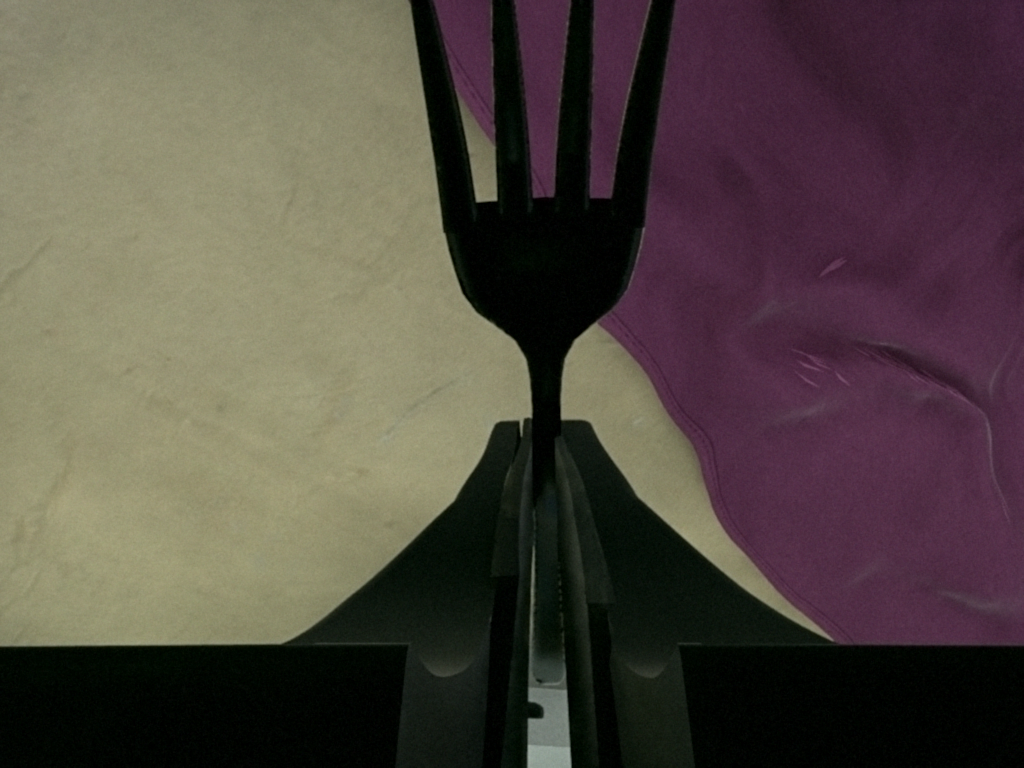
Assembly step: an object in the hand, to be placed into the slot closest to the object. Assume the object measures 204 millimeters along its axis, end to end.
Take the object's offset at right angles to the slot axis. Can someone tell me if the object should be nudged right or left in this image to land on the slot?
It should be nudged left.

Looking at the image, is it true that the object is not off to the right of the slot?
No

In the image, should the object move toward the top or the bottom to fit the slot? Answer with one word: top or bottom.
bottom

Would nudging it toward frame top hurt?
Yes

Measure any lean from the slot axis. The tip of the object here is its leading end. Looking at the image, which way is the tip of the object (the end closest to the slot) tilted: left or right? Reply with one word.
right
